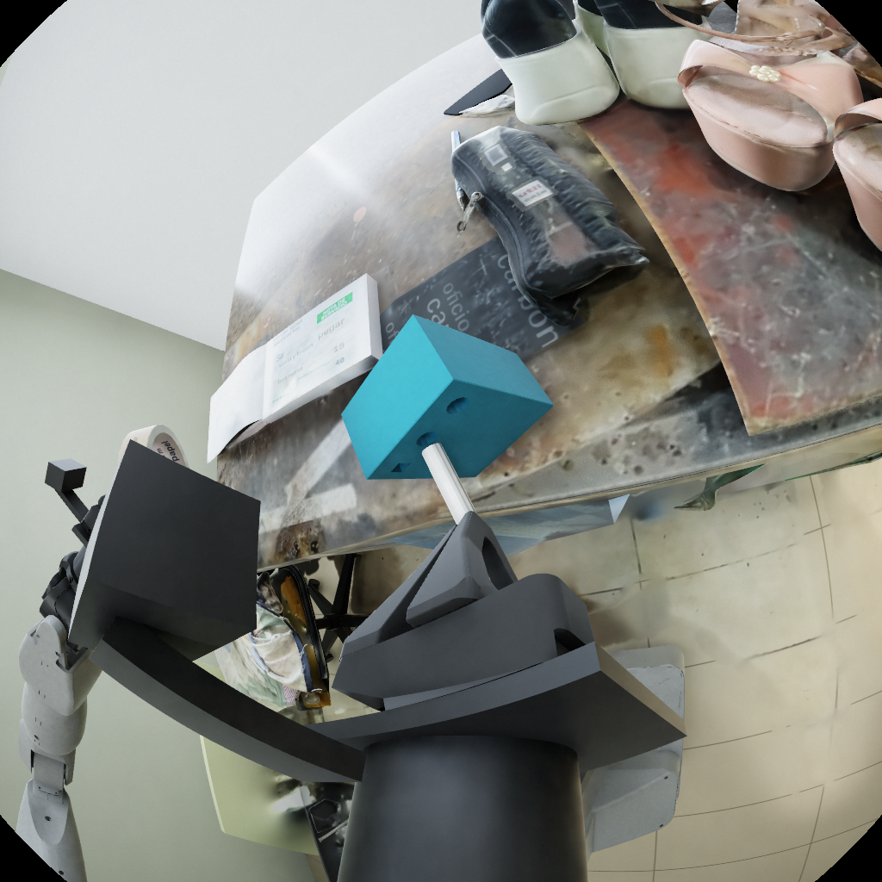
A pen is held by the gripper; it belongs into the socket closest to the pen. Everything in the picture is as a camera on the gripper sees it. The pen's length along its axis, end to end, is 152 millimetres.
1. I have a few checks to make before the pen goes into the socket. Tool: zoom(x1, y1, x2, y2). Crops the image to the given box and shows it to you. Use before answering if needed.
zoom(370, 410, 490, 530)
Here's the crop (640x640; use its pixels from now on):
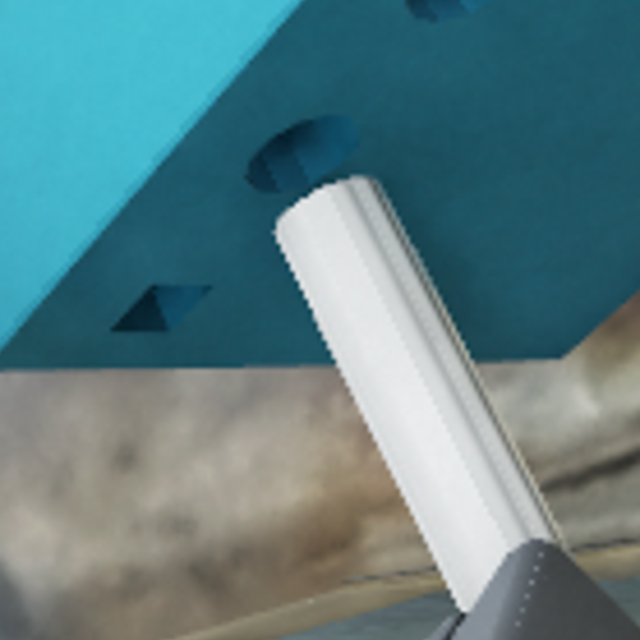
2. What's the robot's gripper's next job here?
Tilt the pen's back end 5° toward the camera, pivoting on its leading end. Move the pen 1.8 mm toward the camera. Then guide it straight in.
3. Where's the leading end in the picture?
(328, 209)
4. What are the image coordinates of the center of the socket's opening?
(303, 154)
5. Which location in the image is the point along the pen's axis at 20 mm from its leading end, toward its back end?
(428, 409)
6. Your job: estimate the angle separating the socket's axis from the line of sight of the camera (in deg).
62
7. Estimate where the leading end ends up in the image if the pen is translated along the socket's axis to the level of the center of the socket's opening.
(305, 164)
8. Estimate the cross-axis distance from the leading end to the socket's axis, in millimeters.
1.9
